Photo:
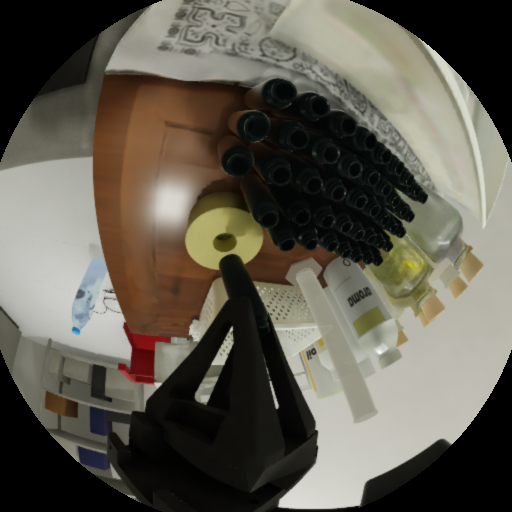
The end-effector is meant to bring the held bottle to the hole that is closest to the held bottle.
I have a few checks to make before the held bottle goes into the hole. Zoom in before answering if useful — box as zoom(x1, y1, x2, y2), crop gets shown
zoom(170, 210, 300, 340)
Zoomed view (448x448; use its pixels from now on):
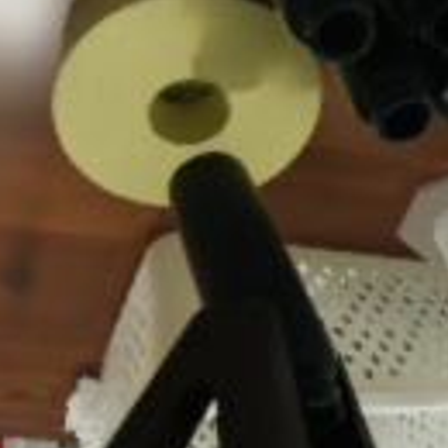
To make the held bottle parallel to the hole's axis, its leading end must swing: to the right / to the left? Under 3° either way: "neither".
Right
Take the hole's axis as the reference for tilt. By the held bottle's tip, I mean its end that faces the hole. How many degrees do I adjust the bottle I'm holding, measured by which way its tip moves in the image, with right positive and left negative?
7°
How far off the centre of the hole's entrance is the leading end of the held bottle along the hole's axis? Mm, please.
26.7 mm
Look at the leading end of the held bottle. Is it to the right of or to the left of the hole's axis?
Right
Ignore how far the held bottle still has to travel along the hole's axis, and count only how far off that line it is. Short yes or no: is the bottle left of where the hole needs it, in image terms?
No
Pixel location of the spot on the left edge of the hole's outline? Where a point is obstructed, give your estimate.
x=147, y=119
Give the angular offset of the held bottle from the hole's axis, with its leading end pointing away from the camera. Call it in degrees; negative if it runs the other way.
8
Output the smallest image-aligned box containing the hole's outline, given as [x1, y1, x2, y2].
[147, 79, 230, 145]
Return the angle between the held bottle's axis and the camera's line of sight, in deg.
38
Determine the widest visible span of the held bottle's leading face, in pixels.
85
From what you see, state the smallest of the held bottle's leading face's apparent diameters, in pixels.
67
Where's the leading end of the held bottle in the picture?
x=208, y=185
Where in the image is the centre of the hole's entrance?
x=189, y=113
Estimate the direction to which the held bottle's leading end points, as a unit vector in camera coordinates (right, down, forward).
[-0.33, -0.54, 0.77]
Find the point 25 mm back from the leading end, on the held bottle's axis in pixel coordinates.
x=238, y=260
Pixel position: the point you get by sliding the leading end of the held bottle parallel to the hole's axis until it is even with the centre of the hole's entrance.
x=196, y=110
